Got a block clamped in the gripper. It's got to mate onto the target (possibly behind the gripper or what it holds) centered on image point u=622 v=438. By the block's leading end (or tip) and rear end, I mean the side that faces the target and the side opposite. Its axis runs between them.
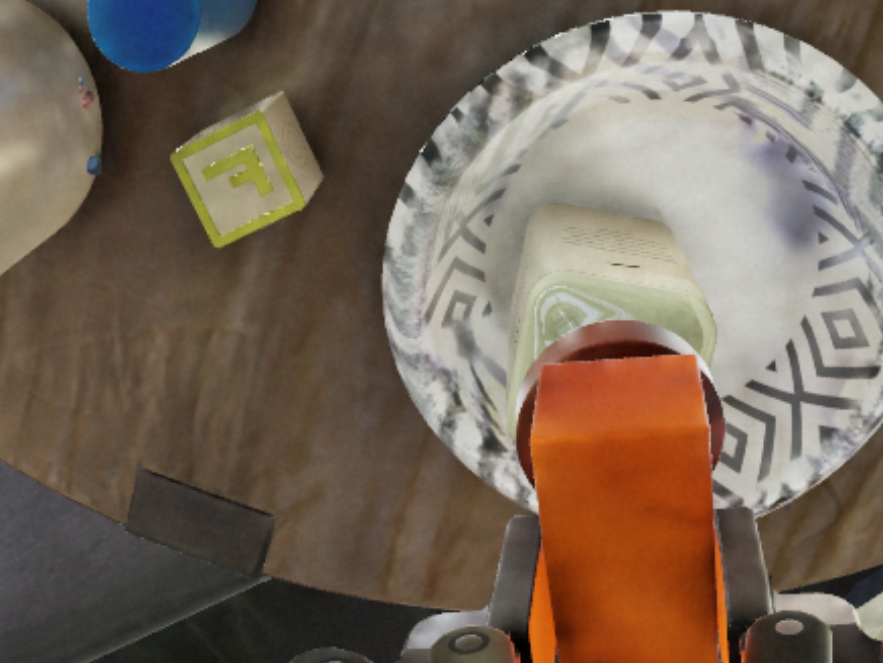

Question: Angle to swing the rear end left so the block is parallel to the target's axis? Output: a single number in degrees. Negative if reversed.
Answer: -5
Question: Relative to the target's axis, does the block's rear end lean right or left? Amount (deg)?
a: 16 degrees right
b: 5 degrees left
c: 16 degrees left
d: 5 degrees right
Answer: b
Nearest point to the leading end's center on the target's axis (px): (631, 482)
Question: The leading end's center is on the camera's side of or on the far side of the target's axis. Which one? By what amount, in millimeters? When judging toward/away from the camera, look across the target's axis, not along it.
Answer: 3.1 mm to the far side
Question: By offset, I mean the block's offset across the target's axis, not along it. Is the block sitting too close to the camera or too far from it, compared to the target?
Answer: Too far
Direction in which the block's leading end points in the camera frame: [-0.01, -0.31, 0.95]
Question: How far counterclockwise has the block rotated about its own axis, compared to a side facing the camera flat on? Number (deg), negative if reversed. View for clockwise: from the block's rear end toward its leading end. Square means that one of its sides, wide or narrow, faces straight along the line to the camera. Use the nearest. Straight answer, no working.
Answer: 3
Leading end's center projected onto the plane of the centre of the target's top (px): (620, 452)
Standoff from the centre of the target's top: 18.4 mm
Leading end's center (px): (629, 497)
